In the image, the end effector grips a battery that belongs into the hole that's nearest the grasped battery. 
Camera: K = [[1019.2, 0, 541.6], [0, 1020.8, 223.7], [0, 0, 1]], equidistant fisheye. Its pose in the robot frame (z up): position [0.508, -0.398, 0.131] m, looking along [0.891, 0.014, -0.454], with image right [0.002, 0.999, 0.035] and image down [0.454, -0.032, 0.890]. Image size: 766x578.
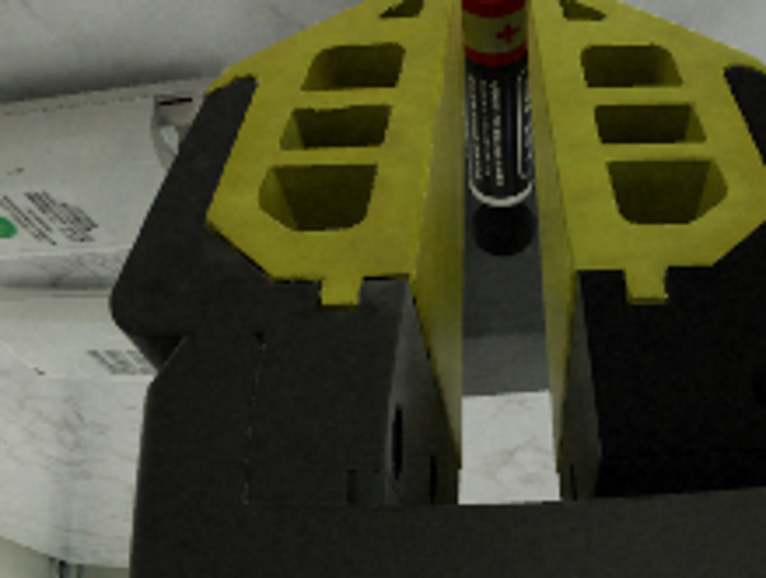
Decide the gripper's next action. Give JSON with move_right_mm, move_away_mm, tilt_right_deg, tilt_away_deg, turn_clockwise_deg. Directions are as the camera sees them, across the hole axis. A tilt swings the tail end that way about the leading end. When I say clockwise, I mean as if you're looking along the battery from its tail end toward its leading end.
{"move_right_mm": -0.3, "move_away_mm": 1.9, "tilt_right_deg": -1, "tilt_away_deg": -10, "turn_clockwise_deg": 0}
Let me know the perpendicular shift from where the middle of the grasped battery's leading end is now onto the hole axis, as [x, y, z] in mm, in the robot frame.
[0.0, -0.4, -1.9]
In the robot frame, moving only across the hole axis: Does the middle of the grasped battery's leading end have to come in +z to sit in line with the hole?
No
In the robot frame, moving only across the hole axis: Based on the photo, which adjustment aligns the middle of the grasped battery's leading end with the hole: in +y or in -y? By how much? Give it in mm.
-y, 0.4 mm
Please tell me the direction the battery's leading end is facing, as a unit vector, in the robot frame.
[0.98, -0.01, 0.18]
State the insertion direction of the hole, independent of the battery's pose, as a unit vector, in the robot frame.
[1.00, 0.00, 0.00]
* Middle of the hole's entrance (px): [503, 226]
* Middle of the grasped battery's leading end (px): [501, 185]
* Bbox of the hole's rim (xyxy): [470, 197, 536, 256]
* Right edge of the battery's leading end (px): [532, 183]
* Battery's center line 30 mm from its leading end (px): [495, 51]
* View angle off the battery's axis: 39.4°
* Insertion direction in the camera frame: [0.00, 0.45, 0.89]
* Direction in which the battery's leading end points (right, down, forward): [0.00, 0.60, 0.80]
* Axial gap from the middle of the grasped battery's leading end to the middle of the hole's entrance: 18.8 mm
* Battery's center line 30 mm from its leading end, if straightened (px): [493, 80]
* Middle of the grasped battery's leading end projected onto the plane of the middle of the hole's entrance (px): [505, 236]
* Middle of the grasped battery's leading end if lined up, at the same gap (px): [499, 175]
